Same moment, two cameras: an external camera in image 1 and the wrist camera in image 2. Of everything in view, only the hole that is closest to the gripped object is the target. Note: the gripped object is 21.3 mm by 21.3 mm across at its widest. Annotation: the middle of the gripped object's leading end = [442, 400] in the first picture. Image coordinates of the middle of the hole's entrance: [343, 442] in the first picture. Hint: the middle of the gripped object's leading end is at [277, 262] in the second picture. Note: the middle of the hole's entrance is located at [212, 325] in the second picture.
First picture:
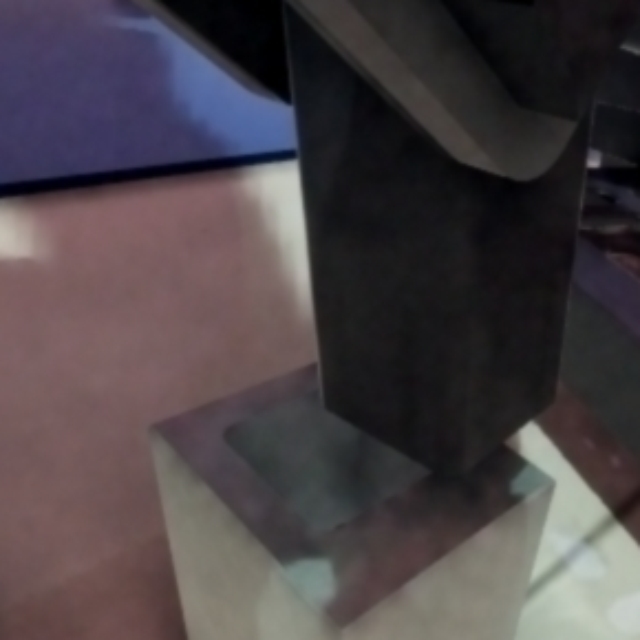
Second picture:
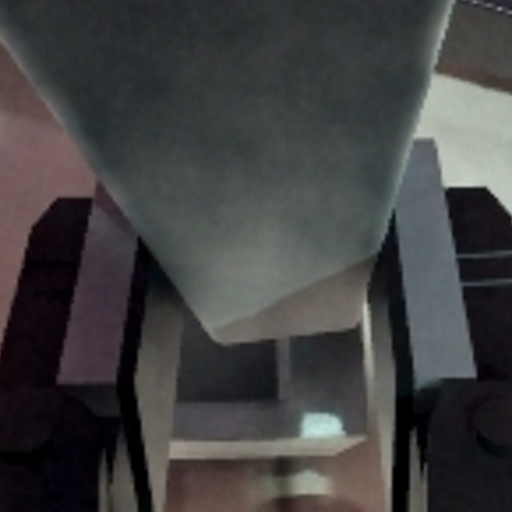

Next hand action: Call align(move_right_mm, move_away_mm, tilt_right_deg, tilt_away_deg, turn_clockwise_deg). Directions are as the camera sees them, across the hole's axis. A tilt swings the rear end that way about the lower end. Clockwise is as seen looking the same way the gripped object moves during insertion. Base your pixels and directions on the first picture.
align(-11.7, 1.7, 5, -3, 5)
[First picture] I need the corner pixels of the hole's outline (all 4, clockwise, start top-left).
[214, 431], [359, 371], [466, 452], [322, 537]
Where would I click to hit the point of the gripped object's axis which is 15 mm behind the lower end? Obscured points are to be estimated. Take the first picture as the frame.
[444, 287]
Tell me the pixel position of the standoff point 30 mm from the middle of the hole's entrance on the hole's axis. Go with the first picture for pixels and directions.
[348, 220]
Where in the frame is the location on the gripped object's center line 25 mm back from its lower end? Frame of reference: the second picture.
[272, 227]
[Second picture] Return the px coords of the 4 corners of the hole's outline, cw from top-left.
[135, 252], [286, 249], [292, 400], [137, 404]
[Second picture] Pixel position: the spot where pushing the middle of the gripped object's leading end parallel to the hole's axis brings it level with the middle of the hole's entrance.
[274, 274]
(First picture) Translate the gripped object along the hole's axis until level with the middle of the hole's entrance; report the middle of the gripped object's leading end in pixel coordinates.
[435, 455]
